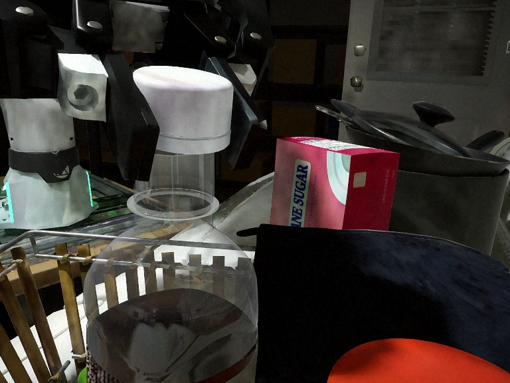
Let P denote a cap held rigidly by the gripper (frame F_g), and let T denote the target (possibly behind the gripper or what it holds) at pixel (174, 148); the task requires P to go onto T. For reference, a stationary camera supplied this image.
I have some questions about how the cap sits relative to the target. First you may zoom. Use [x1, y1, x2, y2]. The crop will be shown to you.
[120, 30, 300, 210]
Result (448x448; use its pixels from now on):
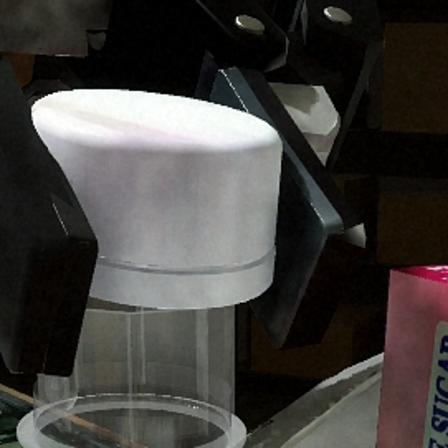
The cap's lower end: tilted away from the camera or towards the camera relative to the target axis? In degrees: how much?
11° away
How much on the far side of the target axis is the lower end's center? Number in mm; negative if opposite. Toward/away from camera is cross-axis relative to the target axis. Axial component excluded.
-3
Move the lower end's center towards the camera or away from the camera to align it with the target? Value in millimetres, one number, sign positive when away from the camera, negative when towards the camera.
3
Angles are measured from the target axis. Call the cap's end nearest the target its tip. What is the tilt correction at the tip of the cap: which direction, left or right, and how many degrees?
Right, 5°
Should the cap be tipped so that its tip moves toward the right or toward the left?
Its tip should move toward the right.
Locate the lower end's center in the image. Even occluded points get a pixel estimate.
(151, 264)
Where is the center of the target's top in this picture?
(134, 294)
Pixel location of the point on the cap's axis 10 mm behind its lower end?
(156, 190)
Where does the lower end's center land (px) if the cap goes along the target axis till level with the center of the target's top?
(152, 298)
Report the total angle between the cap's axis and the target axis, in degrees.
12
